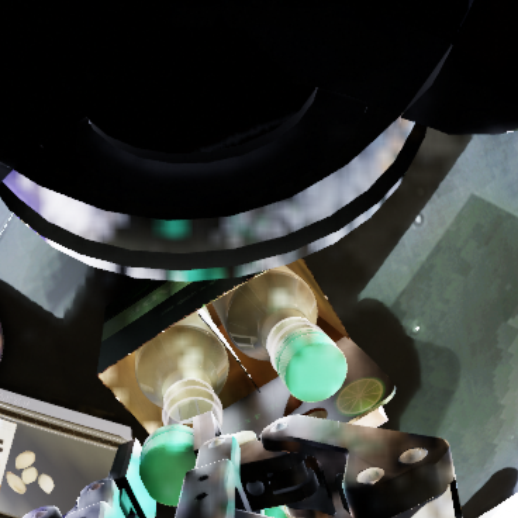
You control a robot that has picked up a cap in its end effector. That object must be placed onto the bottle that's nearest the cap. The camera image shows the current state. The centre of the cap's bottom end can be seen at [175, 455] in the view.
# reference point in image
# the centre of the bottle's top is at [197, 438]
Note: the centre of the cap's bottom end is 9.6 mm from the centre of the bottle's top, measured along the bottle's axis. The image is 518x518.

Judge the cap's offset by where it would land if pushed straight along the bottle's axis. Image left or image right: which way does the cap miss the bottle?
Image left

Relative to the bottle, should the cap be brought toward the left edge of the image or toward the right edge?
It should be brought toward the right edge.

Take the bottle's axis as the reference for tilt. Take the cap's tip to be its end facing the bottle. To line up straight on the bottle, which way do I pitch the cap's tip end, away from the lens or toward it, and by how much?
Toward the lens, 11°

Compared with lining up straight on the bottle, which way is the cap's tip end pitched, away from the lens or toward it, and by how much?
Away from the lens, 11°

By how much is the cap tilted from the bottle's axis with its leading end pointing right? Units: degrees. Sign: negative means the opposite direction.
3

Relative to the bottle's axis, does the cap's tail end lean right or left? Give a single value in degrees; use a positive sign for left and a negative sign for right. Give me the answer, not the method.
3
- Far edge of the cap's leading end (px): [180, 484]
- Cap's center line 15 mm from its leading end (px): [175, 472]
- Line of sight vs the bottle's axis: 33 deg
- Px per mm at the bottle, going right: 2.6
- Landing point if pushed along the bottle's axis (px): [173, 441]
